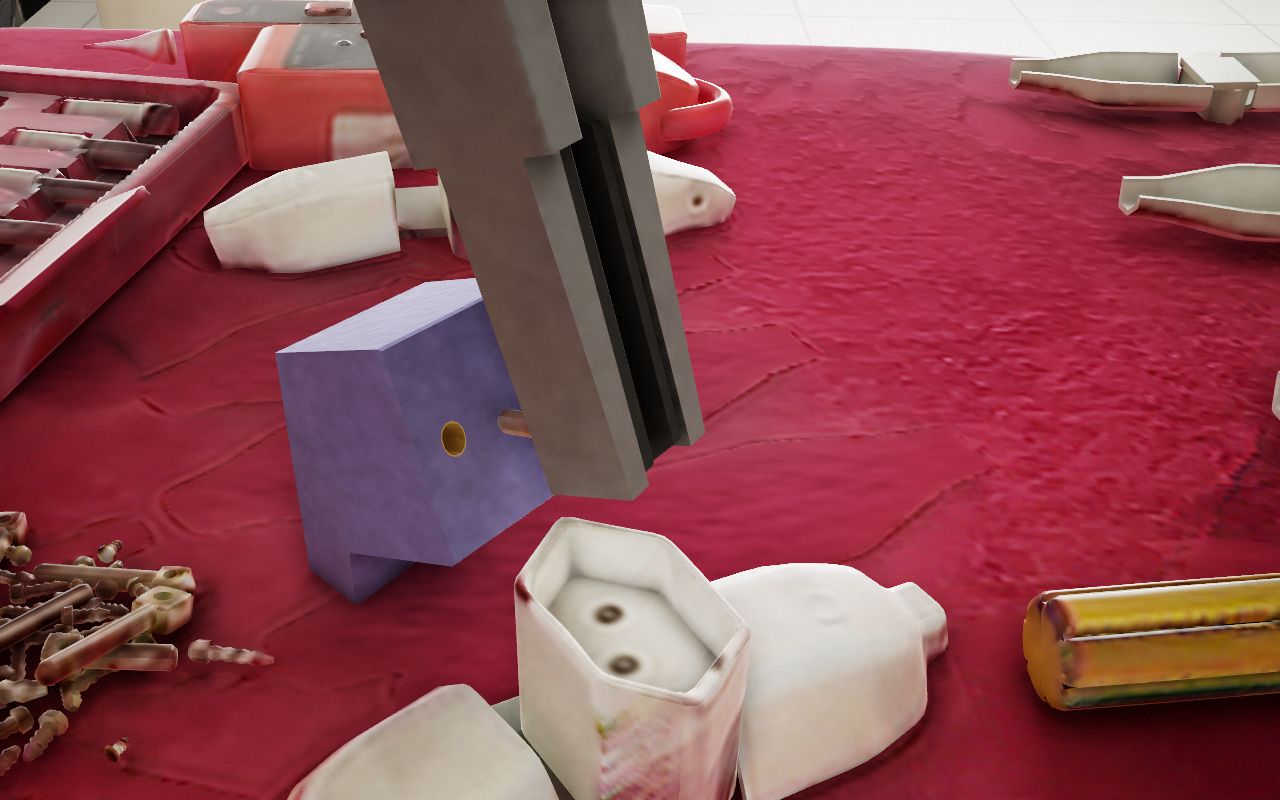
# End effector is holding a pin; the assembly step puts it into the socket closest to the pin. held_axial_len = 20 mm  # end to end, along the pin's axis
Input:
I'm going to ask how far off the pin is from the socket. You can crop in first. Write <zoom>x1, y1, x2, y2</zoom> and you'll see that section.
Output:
<zoom>410, 370, 560, 520</zoom>
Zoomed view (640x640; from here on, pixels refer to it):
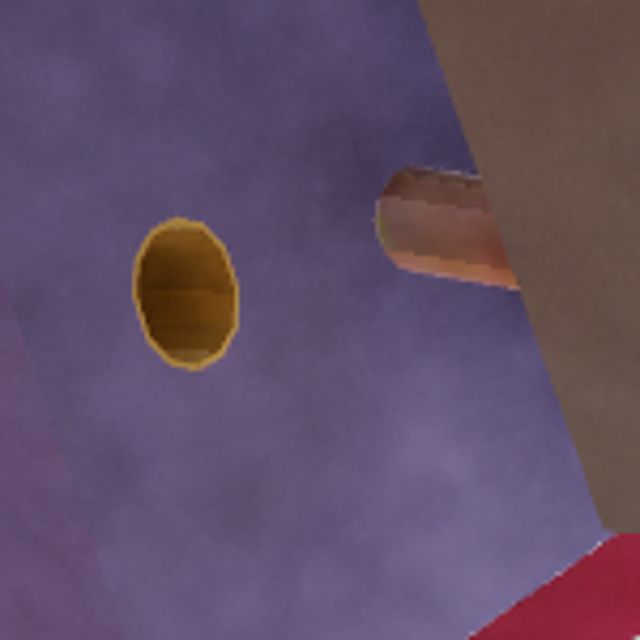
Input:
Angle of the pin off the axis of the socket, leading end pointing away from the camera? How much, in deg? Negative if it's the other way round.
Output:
-2
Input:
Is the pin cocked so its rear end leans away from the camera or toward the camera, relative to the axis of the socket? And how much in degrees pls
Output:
2 degrees away
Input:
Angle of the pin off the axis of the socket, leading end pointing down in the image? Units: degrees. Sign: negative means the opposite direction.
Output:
-4
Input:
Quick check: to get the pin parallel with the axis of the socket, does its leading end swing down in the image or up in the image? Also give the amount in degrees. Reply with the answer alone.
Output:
4 degrees down
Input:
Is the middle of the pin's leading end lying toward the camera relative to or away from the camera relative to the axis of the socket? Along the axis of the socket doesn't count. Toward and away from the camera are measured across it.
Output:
Away
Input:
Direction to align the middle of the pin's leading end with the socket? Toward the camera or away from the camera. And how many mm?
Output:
7.5 mm toward
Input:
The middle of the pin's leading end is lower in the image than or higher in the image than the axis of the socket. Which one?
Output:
Higher
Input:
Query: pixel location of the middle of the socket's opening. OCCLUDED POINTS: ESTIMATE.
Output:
(186, 294)
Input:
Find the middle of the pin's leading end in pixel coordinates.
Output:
(396, 216)
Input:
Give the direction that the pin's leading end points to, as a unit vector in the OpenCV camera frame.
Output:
[-0.78, -0.08, 0.62]
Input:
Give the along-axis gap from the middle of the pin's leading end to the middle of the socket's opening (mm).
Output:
2.1
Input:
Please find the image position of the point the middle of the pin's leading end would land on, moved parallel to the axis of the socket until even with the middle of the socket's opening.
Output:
(355, 215)
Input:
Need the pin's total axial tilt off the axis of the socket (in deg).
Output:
5
